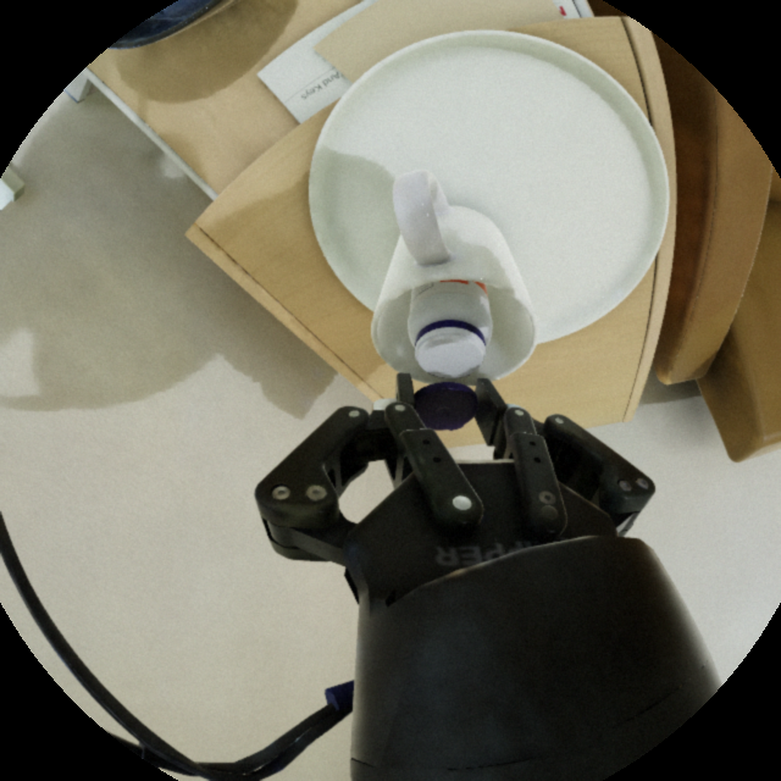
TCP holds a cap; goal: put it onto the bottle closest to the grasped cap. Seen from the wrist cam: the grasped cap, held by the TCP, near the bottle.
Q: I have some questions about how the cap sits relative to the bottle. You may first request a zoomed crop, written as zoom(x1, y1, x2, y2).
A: zoom(380, 300, 520, 440)
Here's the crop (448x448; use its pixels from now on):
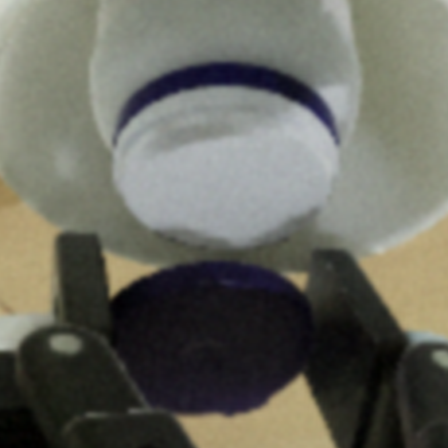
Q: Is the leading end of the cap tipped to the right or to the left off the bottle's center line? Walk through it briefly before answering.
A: Leading end at (204, 336)
10 mm back along its center line: (210, 384)
If it were straight, that would be at (203, 389)
The difference has a component of 6.8 px to the right
At about 5.99 px/mm, that's 6.8 / 5.99 = 1.1 mm
Its back end leans asin(1.1 / 10) = 6° that way, so its leading end points to the left
Final answer: Left
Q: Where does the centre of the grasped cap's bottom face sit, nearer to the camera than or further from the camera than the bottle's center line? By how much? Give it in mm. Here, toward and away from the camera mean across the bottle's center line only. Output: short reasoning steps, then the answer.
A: Leading end at (204, 336), bottle at (226, 191)
Gap along the axis ≈ 17.6 mm
Pushed straight on, it lands at (206, 250)
Its miss has a component of 59.1 px further from the camera
Scale that way ≈ 3.31 px/mm
Offset = 59.1 / 3.31 = 17.9 mm
Final answer: Further, 17.9 mm
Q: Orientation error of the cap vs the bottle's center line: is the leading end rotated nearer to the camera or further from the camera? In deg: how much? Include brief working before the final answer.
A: If it were straight, the cap would be seen about 62° from end-on
It's seen about 53° from end-on
Its back end leans 62 - 53 = 9° nearer to the camera, so its leading end points further from the camera
Final answer: Further, 9°
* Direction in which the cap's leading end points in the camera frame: [0.02, -0.76, 0.65]
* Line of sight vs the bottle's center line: 53°
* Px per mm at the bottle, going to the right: 6.0
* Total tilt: 11°
